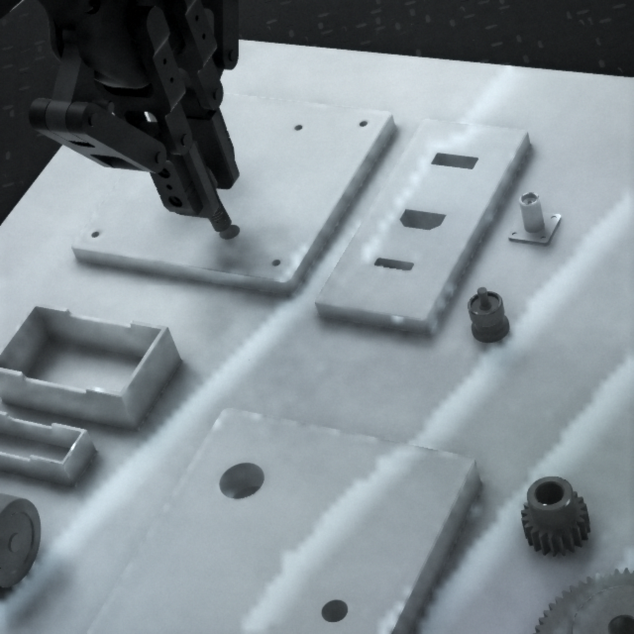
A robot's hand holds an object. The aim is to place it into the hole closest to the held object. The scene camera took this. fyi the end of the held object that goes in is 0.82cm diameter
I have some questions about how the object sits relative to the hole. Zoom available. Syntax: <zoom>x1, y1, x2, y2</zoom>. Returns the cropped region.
<zoom>180, 170, 280, 270</zoom>
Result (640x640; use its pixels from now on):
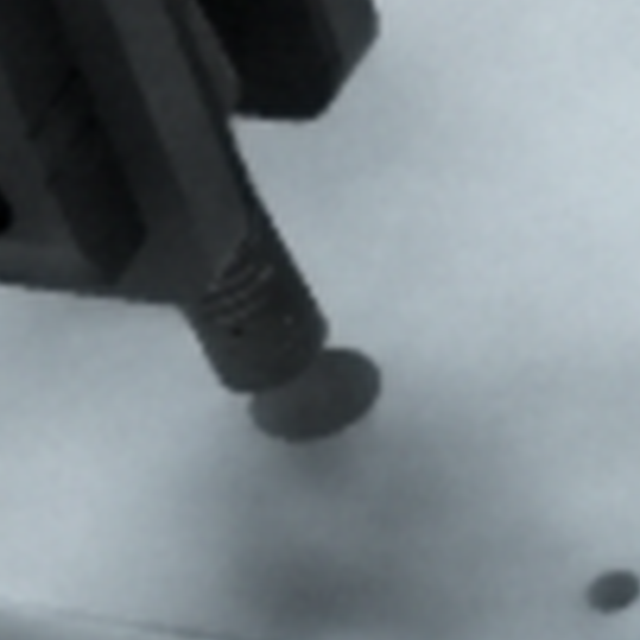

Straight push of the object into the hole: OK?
No. Tilt the object's back end 8° right and 6° closer to the camera, pivoting on its leading end. Move the object 1.6 mm right and 1.1 mm closer to the camera. Then slide it straight in.
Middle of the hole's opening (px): (315, 393)
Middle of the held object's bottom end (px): (275, 355)
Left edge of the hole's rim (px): (251, 415)
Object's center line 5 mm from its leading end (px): (245, 299)
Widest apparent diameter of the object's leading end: 124 px
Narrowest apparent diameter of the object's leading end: 67 px
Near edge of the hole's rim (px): (329, 433)
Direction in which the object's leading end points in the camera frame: [0.37, 0.71, 0.59]
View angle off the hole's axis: 51°
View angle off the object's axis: 57°
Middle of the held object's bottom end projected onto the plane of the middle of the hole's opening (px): (288, 391)
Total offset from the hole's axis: 2.0 mm
